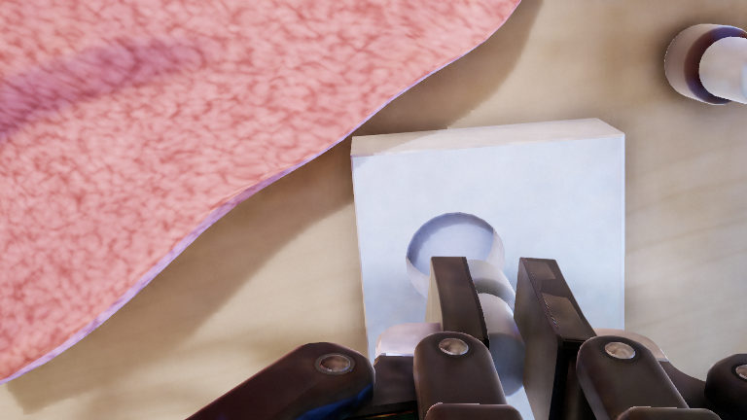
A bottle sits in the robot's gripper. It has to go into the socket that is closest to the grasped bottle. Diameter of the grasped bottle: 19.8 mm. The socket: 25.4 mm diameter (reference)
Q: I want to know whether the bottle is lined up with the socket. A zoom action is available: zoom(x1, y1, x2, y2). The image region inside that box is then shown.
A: zoom(350, 140, 630, 420)
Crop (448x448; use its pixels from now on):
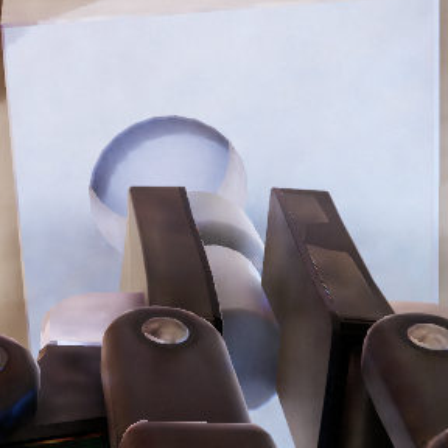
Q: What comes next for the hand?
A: Shift the bottle 6.6 mm towards the camera. Then slide it straight in.
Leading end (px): (192, 250)
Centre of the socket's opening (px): (168, 192)
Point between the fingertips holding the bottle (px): (222, 254)
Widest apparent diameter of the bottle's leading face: 130 px
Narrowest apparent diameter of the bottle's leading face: 122 px
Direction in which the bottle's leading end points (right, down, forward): [-0.01, -0.23, 0.97]
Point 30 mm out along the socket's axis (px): (190, 260)
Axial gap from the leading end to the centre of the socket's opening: 10.2 mm
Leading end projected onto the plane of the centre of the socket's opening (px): (184, 227)
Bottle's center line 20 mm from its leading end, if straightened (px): (210, 301)
